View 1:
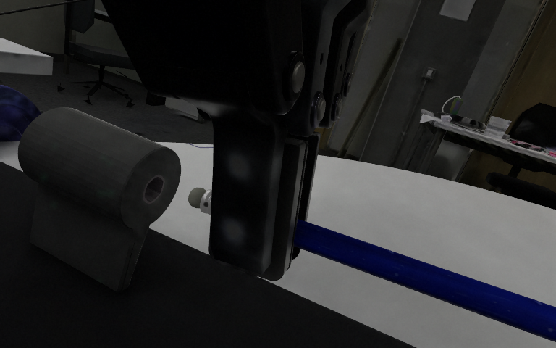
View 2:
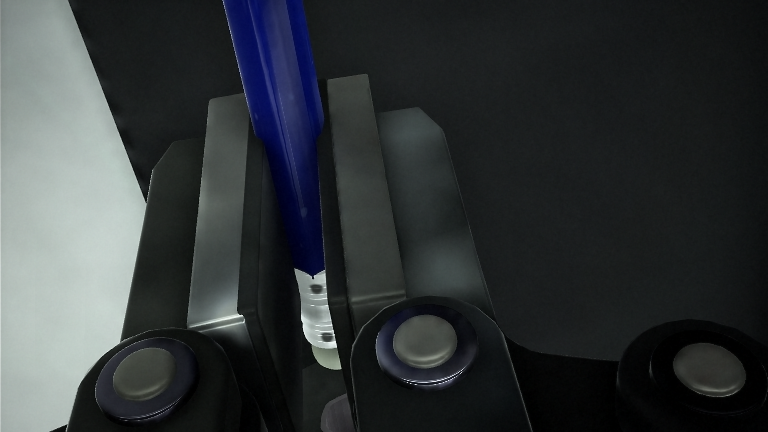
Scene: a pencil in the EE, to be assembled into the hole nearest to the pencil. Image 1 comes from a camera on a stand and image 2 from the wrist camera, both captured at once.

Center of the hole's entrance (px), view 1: (154, 189)
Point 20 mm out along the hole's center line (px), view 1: (208, 214)

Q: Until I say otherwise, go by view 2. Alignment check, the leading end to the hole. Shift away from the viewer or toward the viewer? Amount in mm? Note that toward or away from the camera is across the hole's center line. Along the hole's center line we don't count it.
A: 3.3 mm away

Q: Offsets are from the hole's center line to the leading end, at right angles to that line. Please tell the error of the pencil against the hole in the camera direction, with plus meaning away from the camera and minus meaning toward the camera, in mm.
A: -3.3 mm
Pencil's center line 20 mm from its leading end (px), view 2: (313, 235)
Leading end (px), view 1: (190, 195)
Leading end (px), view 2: (339, 360)
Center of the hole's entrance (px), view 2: (355, 415)

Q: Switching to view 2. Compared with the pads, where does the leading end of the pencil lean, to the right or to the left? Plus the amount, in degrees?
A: 0°
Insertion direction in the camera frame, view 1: [-0.90, -0.36, 0.24]

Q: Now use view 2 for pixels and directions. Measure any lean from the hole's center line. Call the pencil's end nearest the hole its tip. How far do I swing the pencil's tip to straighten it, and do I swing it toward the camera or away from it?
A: 5°, toward the camera
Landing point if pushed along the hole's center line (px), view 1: (156, 179)
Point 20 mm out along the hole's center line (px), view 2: (331, 298)
